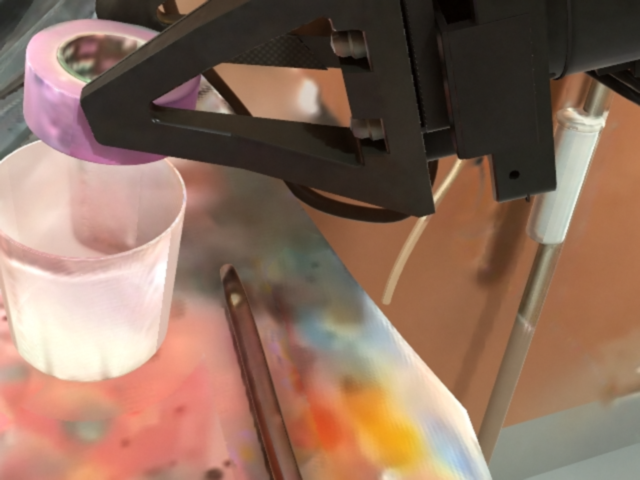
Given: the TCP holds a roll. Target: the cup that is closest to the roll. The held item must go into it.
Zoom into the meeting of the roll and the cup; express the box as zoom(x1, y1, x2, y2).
zoom(0, 0, 330, 330)
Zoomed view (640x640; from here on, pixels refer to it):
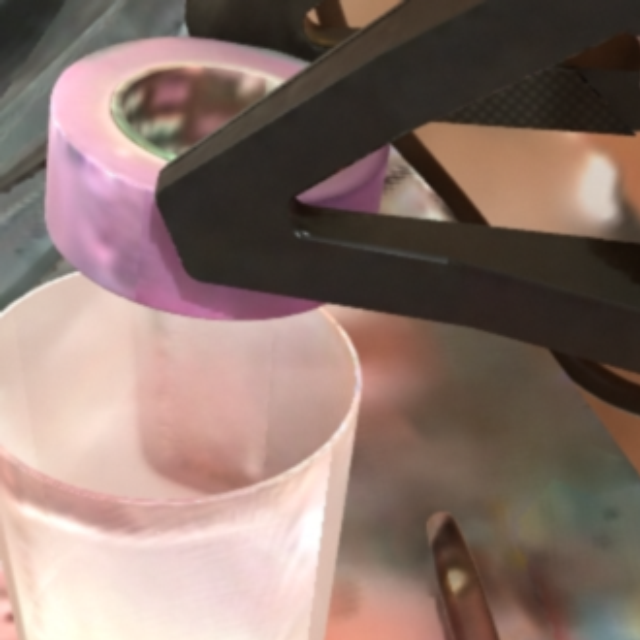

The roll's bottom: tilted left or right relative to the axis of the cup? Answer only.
Left

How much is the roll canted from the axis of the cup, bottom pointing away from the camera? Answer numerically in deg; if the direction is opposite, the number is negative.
-2

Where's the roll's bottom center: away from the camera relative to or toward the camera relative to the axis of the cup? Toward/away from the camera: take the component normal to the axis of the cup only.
Toward

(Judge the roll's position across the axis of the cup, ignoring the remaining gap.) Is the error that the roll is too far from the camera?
No
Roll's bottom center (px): (211, 228)
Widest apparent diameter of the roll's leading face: 328 px
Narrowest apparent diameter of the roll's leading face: 172 px
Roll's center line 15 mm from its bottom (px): (223, 130)
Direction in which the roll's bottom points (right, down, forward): [-0.23, 0.77, 0.60]
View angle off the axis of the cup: 51 degrees
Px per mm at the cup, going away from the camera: 4.5
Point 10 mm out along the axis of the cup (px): (166, 316)
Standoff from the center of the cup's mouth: 0.0265 m
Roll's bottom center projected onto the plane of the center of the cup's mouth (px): (213, 382)
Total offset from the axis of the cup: 0.0066 m
